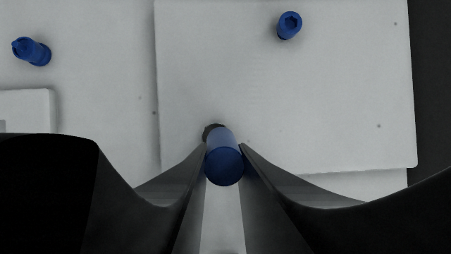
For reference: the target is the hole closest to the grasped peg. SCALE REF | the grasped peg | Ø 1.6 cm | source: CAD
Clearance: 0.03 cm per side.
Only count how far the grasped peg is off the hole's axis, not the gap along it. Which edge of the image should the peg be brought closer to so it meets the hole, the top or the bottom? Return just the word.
top

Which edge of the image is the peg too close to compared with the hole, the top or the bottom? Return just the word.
bottom

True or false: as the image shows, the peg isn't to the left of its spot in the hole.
True

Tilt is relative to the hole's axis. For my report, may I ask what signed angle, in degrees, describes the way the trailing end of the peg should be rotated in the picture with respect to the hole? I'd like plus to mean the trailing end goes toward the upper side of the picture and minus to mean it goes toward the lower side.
+10.1°
